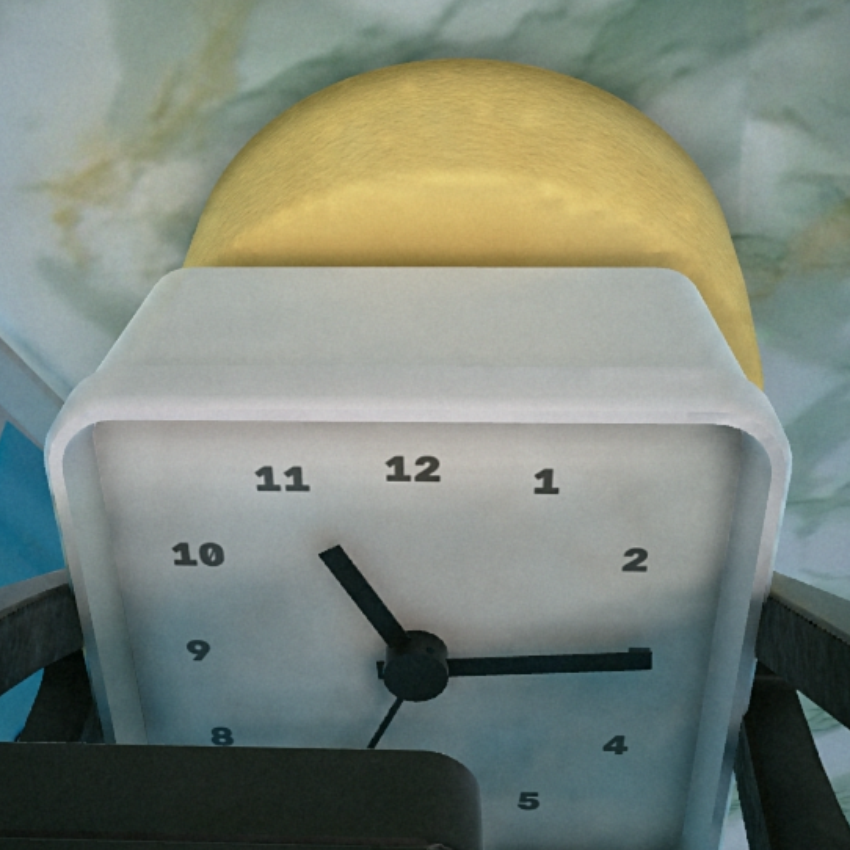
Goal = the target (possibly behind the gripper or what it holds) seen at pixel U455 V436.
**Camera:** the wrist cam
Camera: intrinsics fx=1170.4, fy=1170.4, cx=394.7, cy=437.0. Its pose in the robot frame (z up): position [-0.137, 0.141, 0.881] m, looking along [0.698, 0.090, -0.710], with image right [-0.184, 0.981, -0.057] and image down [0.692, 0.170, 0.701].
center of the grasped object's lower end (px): [424, 496]
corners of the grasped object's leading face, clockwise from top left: [144, 263], [706, 263], [653, 688], [202, 679]
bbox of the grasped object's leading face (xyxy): [144, 263, 706, 688]
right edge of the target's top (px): [755, 448]
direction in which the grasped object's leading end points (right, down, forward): [0.05, -0.52, 0.86]
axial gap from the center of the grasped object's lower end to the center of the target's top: 19.9 mm
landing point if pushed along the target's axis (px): [428, 408]

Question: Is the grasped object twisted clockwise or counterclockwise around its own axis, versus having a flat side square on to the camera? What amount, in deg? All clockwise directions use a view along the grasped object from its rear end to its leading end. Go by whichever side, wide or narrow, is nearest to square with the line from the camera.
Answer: counterclockwise, 3°

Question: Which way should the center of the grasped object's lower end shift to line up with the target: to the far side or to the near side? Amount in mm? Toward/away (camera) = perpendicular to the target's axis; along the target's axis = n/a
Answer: far side, 6.3 mm

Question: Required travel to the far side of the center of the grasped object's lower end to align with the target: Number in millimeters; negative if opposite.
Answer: +6.3

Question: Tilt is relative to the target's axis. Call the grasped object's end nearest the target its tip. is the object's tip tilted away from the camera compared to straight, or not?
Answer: yes

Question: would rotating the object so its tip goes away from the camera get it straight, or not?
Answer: no

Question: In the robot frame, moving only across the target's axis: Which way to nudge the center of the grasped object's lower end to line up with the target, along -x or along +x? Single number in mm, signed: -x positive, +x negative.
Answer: -5.4

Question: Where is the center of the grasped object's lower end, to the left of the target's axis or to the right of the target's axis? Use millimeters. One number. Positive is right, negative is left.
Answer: -4.6

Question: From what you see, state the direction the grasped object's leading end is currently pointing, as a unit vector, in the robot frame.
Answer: [0.23, 0.04, -0.97]

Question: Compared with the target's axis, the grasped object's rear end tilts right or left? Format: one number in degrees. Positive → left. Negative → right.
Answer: 0

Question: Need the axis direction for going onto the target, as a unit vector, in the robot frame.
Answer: [0.00, 0.00, -1.00]
